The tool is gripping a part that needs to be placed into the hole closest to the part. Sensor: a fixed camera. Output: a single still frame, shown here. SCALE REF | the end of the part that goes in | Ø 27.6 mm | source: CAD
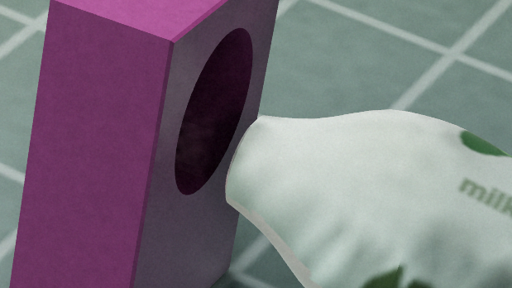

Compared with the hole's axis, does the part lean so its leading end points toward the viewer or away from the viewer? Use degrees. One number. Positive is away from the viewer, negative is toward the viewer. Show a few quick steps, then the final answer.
Leading end at (242, 157)
30 mm back along its center line: (396, 221)
If it were straight, that would be at (397, 214)
The difference has a component of 1.9 px away from the viewer
At about 1.32 px/mm, that's 1.9 / 1.32 = 1.4 mm
Its rear end leans asin(1.4 / 30) = 3° that way, so its leading end points toward the viewer
Answer: -3

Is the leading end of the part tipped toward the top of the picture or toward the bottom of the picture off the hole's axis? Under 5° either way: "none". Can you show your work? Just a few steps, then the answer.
Leading end at (242, 157)
30 mm back along its center line: (396, 221)
If it were straight, that would be at (397, 214)
The difference has a component of 7.7 px toward the bottom of the picture
At about 5.72 px/mm, that's 7.7 / 5.72 = 1.3 mm
Its rear end leans asin(1.3 / 30) = 2° that way, so its leading end points toward the top of the picture
Answer: none

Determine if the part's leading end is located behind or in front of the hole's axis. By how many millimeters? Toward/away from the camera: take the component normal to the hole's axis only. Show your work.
Leading end at (242, 157), hole at (214, 111)
Gap along the axis ≈ 6.1 mm
Pushed straight in, it lands at (212, 146)
Its miss has a component of 9.5 px away from the viewer
Scale that way ≈ 1.71 px/mm
Offset = 9.5 / 1.71 = 5.6 mm
Answer: behind, 5.6 mm

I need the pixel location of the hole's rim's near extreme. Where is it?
(188, 101)

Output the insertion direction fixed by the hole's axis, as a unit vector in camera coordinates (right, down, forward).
[-0.88, -0.31, 0.35]

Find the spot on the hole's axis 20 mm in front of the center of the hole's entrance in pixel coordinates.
(317, 148)

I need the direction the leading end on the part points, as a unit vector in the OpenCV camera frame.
[-0.88, -0.36, 0.31]
